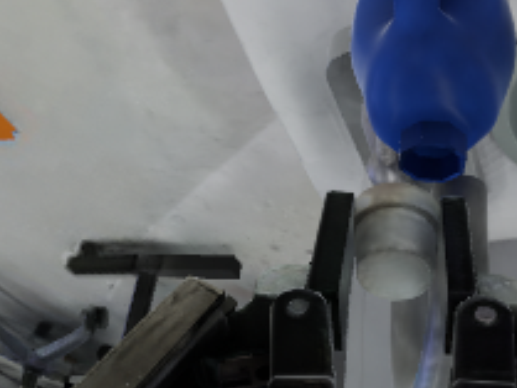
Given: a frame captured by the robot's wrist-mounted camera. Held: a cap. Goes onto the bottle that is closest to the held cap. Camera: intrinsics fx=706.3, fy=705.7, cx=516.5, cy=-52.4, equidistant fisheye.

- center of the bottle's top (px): (432, 164)
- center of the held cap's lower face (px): (396, 216)
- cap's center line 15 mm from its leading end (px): (394, 253)
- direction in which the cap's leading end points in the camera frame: [-0.11, -0.30, 0.95]
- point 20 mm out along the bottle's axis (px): (432, 225)
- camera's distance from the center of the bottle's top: 19.9 cm
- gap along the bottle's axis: 14.6 mm
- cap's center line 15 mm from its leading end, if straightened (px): (394, 264)
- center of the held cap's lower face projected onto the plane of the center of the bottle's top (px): (398, 173)
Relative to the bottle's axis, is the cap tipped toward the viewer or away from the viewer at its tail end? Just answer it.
toward
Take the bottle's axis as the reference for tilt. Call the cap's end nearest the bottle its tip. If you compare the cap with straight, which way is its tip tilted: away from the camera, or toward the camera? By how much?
Away from the camera, 20 degrees
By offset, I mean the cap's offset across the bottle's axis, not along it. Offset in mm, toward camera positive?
-5.1 mm
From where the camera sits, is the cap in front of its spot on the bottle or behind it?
behind
